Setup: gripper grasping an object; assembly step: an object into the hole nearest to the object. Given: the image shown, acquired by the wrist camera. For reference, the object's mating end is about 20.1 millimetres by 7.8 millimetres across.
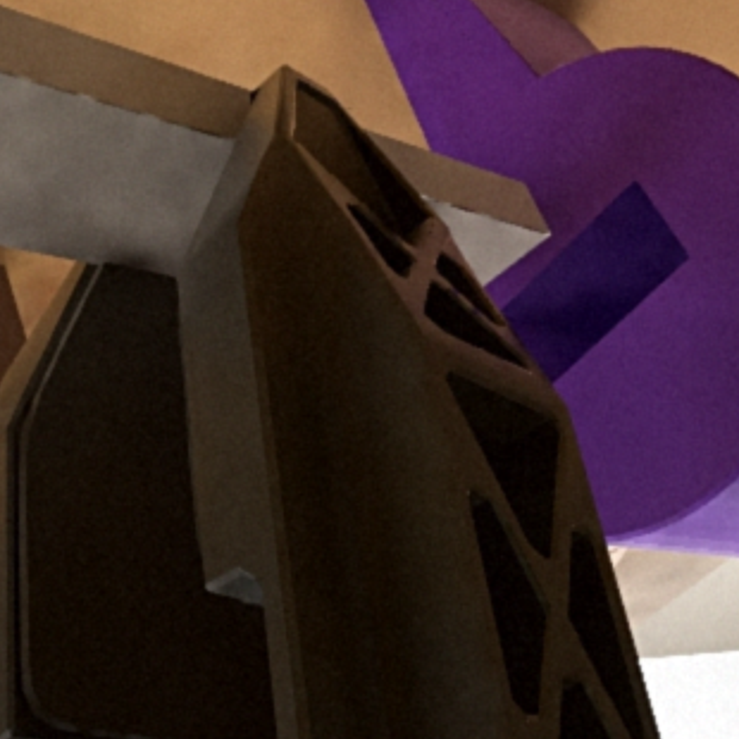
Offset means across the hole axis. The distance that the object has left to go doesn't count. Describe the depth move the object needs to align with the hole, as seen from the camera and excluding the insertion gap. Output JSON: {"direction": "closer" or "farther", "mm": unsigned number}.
{"direction": "closer", "mm": 8.3}

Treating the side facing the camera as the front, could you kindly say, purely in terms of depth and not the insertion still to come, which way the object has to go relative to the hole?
Toward the front

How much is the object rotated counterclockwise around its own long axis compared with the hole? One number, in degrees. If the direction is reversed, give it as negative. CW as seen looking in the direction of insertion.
-6

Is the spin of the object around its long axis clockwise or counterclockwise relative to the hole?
Clockwise

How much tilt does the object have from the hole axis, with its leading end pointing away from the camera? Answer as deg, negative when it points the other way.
4

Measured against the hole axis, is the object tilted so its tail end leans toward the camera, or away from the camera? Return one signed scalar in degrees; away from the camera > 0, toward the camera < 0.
-4

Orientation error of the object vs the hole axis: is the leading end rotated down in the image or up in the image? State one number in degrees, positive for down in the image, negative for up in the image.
-1
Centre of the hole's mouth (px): (588, 287)
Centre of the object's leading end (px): (476, 257)
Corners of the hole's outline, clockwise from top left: (496, 314), (635, 178), (690, 257), (541, 394)
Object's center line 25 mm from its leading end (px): (335, 218)
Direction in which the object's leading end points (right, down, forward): [0.61, 0.15, 0.77]
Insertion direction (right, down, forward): [0.66, 0.19, 0.73]
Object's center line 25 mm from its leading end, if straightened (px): (326, 209)
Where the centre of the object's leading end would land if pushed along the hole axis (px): (535, 276)
